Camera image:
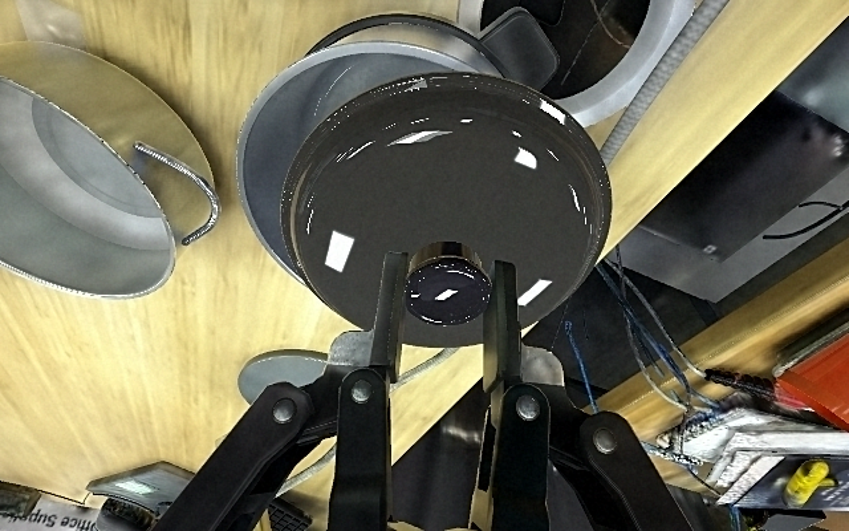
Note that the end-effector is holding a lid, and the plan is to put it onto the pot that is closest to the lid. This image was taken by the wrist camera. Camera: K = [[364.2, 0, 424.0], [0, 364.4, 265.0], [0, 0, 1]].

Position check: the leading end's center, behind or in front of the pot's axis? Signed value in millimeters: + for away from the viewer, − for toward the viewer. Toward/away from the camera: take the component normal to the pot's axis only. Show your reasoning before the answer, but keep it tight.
Leading end at (444, 244), pot at (393, 218)
Gap along the axis ≈ 9.9 mm
Pushed straight on, it lands at (444, 229)
Its miss has a component of 3.3 px away from the viewer
Scale that way ≈ 2.03 px/mm
Offset = 3.3 / 2.03 = 1.6 mm
Answer: 1.6
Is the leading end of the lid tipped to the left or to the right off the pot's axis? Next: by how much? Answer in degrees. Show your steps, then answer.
Leading end at (444, 244)
20 mm back along its center line: (445, 280)
If it were straight, that would be at (442, 280)
The difference has a component of 3.7 px to the right
At about 2.89 px/mm, that's 3.7 / 2.89 = 1.3 mm
Its rear end leans asin(1.3 / 20) = 4° that way, so its leading end points to the left
Answer: left, 4 degrees
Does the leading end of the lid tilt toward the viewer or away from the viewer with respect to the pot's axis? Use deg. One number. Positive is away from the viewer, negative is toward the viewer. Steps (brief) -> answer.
If it were straight, the lid would be seen about 38° from end-on
It's seen about 38° from end-on
Its rear end leans 38 - 38 = 0°
Answer: 0
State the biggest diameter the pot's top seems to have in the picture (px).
325 px
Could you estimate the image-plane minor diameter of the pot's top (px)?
271 px
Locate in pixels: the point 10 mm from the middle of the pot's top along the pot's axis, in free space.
(389, 233)
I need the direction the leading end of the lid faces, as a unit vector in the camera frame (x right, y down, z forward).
[0.01, -0.66, 0.75]
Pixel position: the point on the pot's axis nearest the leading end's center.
(389, 233)
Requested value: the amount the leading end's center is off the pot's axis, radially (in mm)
21.2 mm
